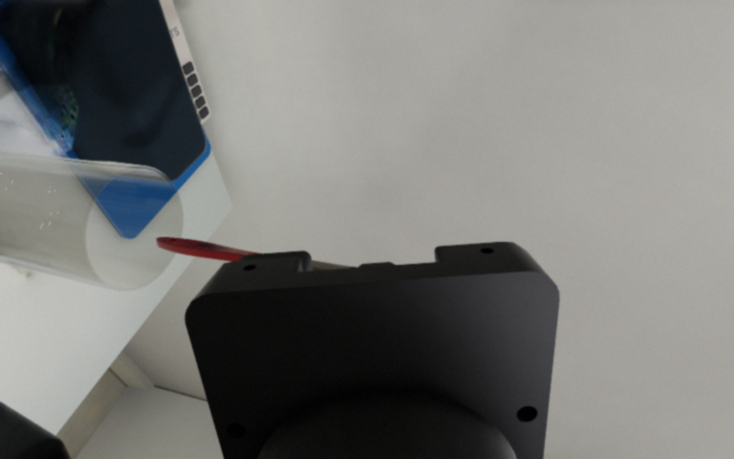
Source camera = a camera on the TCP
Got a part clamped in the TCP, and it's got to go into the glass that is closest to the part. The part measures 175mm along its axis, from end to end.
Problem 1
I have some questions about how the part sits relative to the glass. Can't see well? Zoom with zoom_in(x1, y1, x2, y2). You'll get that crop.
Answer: zoom_in(0, 110, 270, 380)
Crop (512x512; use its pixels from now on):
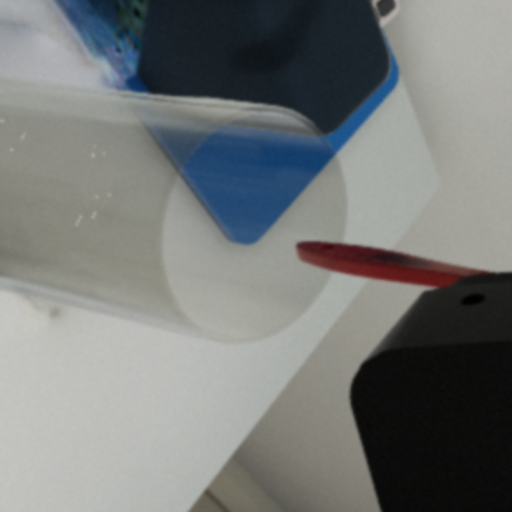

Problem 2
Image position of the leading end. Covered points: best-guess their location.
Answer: (299, 249)

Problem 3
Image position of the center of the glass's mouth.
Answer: (266, 226)

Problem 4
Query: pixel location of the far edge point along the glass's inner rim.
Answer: (340, 240)

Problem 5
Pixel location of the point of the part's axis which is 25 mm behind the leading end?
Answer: (352, 259)

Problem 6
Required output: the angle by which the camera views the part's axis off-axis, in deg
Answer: 36

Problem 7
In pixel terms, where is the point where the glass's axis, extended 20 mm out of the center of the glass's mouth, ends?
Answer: (315, 234)

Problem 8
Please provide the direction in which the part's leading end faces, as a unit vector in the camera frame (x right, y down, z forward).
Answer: [-0.88, -0.10, 0.46]

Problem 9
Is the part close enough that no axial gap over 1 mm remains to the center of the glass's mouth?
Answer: no

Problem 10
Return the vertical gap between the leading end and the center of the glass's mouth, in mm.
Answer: 27.7

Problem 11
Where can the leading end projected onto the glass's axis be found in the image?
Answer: (334, 238)

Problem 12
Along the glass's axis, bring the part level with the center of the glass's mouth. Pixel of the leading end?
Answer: (227, 236)

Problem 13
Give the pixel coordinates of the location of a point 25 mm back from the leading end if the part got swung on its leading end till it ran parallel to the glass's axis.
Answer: (366, 262)

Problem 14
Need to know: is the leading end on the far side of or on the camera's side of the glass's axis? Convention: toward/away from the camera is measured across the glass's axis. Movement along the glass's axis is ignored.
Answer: camera's side

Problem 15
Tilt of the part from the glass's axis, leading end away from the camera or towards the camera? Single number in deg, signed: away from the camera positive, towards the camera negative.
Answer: 14

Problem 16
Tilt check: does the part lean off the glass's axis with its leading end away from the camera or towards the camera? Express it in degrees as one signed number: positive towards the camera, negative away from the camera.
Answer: -14
